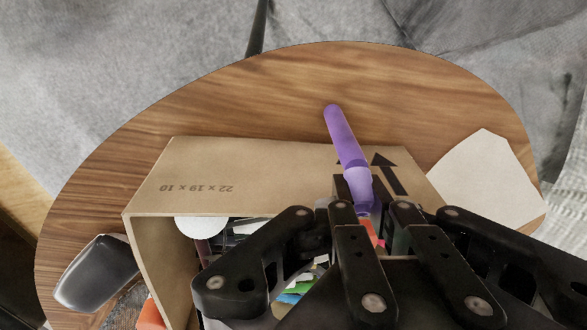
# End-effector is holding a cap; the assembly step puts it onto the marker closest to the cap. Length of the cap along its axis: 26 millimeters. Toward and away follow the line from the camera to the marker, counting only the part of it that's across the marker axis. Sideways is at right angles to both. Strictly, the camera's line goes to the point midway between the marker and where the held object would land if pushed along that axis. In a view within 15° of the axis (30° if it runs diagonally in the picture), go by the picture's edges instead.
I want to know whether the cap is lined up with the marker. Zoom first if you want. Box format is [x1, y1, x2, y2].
[300, 90, 440, 230]
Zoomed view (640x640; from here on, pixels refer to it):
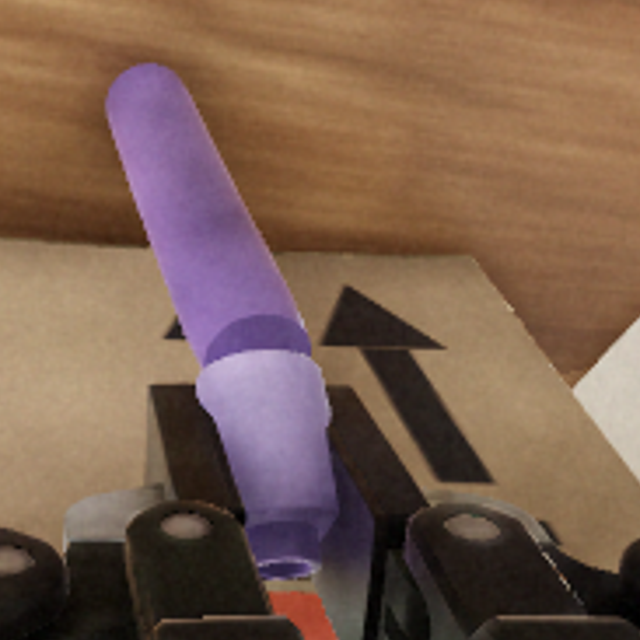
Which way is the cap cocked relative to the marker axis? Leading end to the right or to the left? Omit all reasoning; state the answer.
Right
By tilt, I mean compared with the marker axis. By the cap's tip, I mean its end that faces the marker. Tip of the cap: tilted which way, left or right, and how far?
13° to the right
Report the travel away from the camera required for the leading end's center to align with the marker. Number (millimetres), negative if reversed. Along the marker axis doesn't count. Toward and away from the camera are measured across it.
9.6
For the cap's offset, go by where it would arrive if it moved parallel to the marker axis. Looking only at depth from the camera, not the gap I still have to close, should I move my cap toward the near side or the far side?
Toward the far side.
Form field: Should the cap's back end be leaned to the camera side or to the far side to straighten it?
The back end should be leaned 25° to the camera side.
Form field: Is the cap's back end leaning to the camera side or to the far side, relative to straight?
The back end leans 25° to the far side.
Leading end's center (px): [257, 375]
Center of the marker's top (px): [257, 358]
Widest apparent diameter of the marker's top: 111 px
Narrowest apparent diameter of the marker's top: 85 px
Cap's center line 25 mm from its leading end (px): [279, 562]
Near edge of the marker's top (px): [241, 317]
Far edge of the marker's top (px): [273, 398]
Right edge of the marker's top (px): [310, 339]
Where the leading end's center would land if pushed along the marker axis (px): [232, 310]
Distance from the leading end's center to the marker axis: 9.6 mm
